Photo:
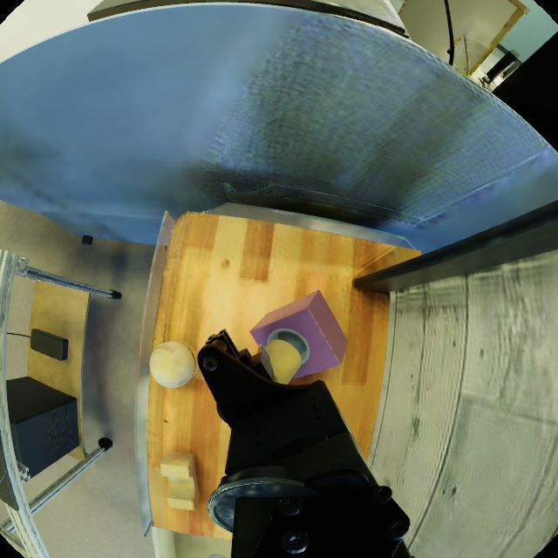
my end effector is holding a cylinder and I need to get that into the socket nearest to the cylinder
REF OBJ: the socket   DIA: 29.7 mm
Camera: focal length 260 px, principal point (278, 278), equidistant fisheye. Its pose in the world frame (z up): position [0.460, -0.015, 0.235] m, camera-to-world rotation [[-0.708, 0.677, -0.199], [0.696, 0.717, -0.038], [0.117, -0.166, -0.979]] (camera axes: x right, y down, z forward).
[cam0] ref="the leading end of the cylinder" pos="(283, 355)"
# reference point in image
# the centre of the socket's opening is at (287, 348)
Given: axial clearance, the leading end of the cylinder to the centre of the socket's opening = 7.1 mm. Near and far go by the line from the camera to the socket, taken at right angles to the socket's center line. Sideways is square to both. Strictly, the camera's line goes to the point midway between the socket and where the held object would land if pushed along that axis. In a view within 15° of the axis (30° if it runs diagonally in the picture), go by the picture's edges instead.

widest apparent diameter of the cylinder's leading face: 39 px
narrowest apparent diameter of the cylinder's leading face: 25 px
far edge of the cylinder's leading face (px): (277, 365)
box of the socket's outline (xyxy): [269, 330, 307, 364]
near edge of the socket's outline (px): (296, 334)
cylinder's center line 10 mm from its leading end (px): (276, 364)
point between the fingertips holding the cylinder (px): (264, 374)
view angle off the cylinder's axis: 50 degrees
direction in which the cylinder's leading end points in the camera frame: [0.49, -0.38, 0.78]
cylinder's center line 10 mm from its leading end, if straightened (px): (278, 363)
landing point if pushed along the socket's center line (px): (287, 350)
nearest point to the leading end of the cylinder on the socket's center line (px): (284, 353)
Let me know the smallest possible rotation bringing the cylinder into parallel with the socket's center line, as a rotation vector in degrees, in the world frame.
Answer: [-2, -9, 1]
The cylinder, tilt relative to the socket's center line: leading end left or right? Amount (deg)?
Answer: 5 degrees right
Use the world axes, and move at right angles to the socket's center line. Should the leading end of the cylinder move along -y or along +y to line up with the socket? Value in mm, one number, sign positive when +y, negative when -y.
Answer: -1.1
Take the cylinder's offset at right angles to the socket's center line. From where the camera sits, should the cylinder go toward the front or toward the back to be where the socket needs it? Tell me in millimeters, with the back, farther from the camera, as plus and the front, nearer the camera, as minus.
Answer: -2.3 mm
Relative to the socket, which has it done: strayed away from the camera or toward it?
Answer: away
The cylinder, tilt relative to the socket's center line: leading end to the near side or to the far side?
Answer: near side
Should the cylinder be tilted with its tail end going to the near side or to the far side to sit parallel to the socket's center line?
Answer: near side
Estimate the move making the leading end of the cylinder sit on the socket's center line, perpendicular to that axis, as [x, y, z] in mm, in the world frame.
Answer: [-1.6, -1.1, 1.4]
